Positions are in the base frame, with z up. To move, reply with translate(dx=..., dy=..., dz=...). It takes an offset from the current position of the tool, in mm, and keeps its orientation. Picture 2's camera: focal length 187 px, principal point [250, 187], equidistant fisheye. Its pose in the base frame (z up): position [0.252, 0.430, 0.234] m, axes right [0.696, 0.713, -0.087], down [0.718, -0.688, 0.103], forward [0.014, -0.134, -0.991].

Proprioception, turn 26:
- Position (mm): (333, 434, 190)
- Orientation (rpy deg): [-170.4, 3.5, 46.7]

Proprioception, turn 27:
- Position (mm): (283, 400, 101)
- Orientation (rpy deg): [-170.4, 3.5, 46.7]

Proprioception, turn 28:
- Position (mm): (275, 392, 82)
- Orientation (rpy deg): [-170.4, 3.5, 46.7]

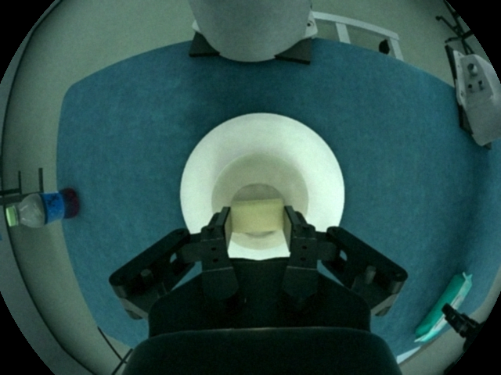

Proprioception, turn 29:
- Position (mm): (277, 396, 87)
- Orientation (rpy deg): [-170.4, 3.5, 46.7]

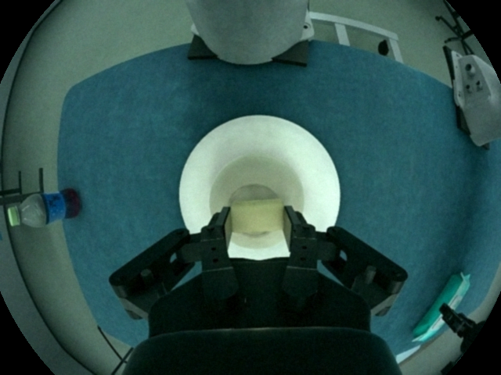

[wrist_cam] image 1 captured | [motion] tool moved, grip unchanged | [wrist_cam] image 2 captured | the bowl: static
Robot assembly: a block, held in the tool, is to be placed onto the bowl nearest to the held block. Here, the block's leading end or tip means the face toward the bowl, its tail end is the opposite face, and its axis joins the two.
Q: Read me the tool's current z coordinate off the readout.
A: 87

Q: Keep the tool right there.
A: translate(dx=0, dy=0, dz=0)

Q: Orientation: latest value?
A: [-170.4, 3.5, 46.7]

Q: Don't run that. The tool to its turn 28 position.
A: translate(dx=-2, dy=-4, dz=-5)
